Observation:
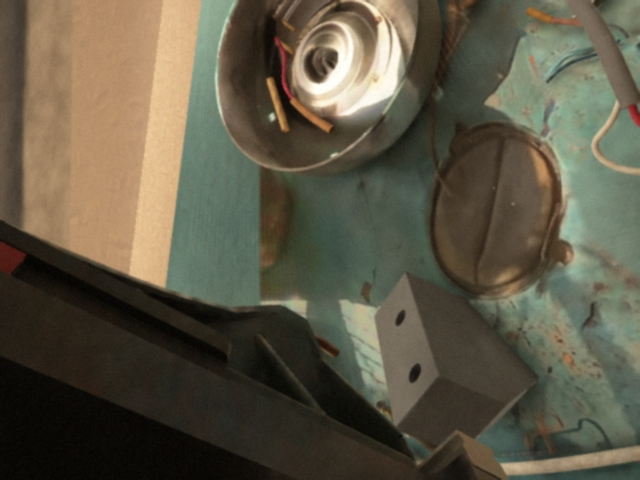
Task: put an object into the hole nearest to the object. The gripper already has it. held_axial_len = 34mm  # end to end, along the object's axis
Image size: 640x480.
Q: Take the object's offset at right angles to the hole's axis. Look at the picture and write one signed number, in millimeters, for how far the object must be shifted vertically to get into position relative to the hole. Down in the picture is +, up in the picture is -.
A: -3.9 mm
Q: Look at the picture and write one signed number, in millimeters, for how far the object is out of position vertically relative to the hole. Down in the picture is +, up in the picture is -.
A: +3.9 mm
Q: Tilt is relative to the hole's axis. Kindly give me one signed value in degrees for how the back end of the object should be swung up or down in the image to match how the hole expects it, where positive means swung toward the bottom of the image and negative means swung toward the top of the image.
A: +6°
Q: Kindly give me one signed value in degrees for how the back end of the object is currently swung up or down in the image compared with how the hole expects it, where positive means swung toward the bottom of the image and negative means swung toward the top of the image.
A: -6°
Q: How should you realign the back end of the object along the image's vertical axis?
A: Tilt it down
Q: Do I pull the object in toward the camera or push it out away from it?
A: Pull it in toward the camera, 6.2 mm.
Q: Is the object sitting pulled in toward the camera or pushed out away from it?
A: Pushed out away from the camera, 6.2 mm.
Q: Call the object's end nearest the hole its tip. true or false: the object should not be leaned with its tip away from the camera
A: true
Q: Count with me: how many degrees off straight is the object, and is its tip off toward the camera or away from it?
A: 14 degrees, away from the camera.
